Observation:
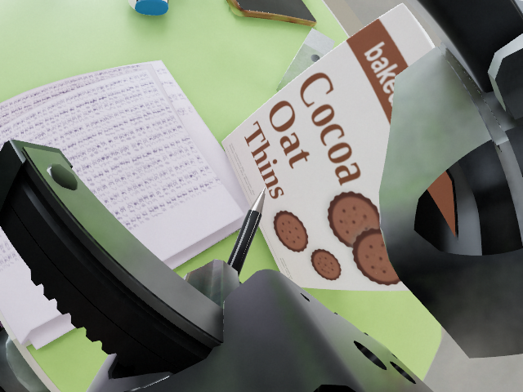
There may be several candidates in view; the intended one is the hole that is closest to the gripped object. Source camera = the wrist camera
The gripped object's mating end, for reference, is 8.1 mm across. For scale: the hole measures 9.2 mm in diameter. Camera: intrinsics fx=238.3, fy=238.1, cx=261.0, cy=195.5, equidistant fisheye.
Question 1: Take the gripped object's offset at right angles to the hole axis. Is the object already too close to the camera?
Yes
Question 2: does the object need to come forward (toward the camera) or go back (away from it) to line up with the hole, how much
back, 9.4 mm
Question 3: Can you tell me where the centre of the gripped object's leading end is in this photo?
(265, 187)
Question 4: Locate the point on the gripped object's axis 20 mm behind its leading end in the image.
(252, 219)
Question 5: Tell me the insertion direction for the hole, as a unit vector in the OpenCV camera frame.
[0.35, -0.85, 0.39]
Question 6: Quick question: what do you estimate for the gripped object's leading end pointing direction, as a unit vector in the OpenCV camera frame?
[0.34, -0.86, 0.39]
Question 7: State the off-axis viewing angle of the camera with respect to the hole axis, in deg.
32°
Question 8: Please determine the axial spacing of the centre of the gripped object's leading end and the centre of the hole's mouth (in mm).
150.9 mm
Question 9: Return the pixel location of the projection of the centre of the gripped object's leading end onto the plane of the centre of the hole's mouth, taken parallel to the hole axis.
(320, 51)
